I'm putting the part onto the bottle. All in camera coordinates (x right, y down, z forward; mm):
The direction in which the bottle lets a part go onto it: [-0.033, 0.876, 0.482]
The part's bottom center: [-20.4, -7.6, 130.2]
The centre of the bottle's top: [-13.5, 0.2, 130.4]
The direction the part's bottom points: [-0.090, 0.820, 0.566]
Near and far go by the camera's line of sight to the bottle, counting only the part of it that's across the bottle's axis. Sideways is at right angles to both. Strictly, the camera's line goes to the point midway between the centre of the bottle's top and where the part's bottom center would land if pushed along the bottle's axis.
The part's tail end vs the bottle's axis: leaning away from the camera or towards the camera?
Towards
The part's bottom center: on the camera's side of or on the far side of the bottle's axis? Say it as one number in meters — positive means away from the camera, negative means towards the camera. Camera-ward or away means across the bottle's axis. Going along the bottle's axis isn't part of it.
0.0045
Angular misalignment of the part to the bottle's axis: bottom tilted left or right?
Left
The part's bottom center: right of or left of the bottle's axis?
Left
